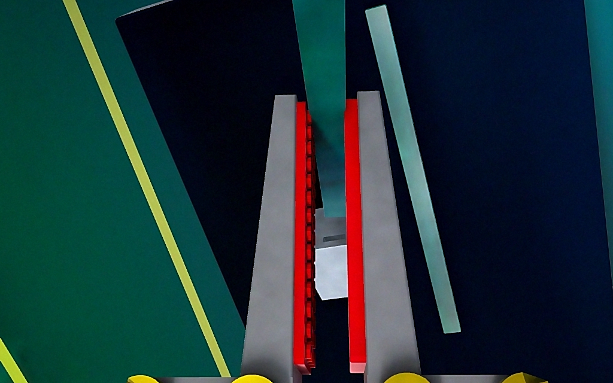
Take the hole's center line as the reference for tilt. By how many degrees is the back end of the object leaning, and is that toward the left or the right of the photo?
4°, toward the right.

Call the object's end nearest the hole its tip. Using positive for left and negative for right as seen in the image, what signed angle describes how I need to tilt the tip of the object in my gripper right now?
-4°

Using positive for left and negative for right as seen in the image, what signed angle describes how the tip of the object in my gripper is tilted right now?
4°

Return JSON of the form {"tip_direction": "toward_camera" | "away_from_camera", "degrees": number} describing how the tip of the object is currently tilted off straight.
{"tip_direction": "away_from_camera", "degrees": 33}

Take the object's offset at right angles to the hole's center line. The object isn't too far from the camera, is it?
No, it isn't.

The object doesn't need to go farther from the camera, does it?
Yes, it does.

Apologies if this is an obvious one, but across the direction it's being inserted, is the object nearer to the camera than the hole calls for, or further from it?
nearer

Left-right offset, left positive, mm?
-4 mm

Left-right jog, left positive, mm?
4 mm
